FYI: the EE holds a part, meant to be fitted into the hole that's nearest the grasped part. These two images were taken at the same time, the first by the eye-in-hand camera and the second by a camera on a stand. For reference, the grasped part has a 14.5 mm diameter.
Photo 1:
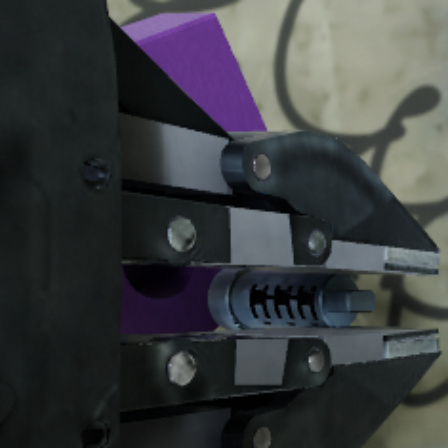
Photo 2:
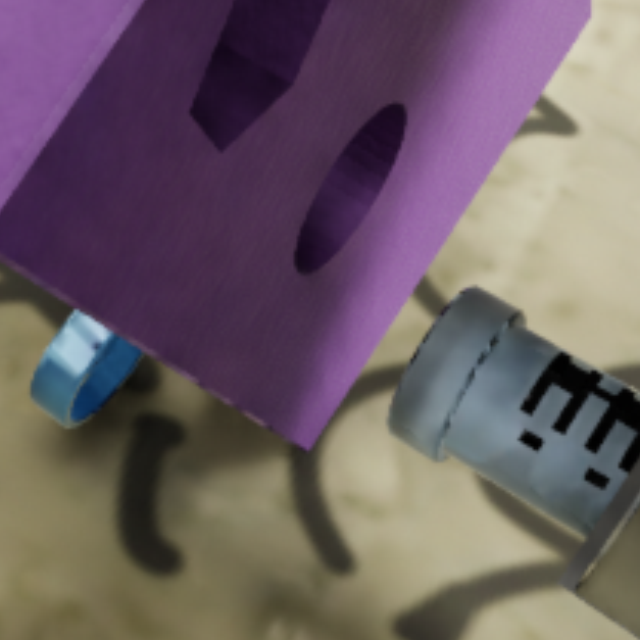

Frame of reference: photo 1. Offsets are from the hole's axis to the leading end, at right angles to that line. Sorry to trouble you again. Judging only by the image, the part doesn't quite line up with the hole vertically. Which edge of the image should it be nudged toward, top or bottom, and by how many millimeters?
Top, 8 mm

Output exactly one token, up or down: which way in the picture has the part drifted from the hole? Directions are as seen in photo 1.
down

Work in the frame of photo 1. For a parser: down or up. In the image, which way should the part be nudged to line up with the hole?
up

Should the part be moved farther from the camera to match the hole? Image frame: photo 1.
No

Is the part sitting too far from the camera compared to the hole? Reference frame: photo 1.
Yes

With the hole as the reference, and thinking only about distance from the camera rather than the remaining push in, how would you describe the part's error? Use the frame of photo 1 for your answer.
Further from the camera than the target

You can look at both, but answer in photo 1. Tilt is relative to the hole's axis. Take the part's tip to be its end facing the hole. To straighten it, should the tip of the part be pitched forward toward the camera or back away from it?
The tip should be pitched forward toward the camera.
